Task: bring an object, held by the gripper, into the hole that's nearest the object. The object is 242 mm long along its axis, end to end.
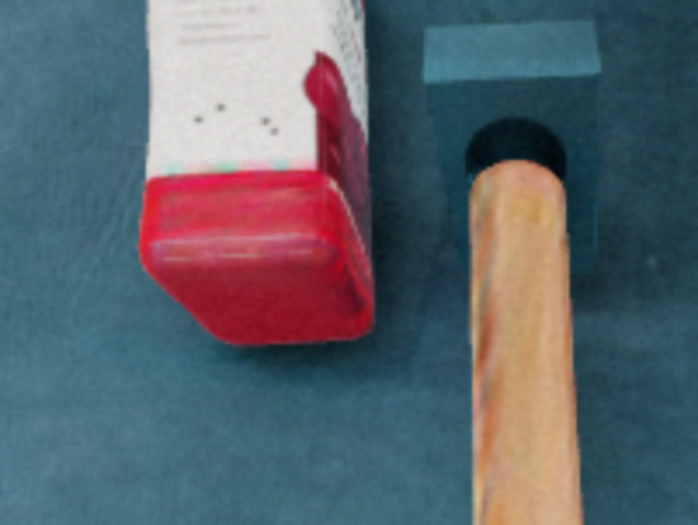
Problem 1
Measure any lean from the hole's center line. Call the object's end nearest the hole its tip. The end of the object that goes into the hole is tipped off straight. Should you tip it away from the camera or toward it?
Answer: away
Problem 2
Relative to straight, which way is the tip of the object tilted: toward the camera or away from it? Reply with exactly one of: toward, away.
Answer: toward
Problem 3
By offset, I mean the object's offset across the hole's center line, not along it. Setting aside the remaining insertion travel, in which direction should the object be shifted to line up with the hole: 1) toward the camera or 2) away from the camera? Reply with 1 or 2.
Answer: 2
